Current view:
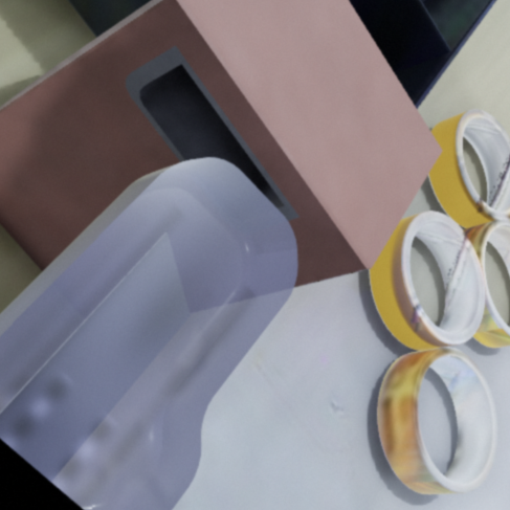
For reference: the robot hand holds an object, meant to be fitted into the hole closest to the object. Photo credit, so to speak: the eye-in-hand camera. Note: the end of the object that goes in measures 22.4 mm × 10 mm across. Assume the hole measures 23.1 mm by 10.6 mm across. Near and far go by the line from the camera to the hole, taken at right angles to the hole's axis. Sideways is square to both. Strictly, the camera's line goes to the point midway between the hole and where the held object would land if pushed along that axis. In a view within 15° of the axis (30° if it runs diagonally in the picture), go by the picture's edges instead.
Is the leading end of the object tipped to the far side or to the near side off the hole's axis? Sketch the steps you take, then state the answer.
Leading end at (246, 201)
30 mm back along its center line: (86, 386)
If it were straight, that would be at (103, 373)
The difference has a component of 27.7 px to the far side
At about 4.24 px/mm, that's 27.7 / 4.24 = 6.5 mm
Its back end leans asin(6.5 / 30) = 13° that way, so its leading end points to the near side
=> near side

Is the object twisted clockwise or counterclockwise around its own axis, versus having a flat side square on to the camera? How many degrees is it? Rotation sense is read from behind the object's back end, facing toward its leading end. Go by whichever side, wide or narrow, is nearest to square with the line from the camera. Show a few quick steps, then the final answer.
Across its leading end, its midline runs from (209, 158) to (281, 242)
Square to the camera, that would run from (202, 163) to (290, 239)
So it's rolled about 19° clockwise
=> 19 deg clockwise

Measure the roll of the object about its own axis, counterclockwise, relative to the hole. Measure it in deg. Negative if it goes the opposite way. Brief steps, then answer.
Across its leading end, its midline runs from (209, 158) to (281, 242)
Matched to the hole, that would run from (210, 158) to (280, 242)
So it's rolled about 1° counterclockwise
=> 1
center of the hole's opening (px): (209, 149)
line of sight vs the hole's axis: 48 deg
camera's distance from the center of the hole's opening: 11.3 cm
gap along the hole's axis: 6.6 mm
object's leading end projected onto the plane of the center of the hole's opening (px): (271, 172)
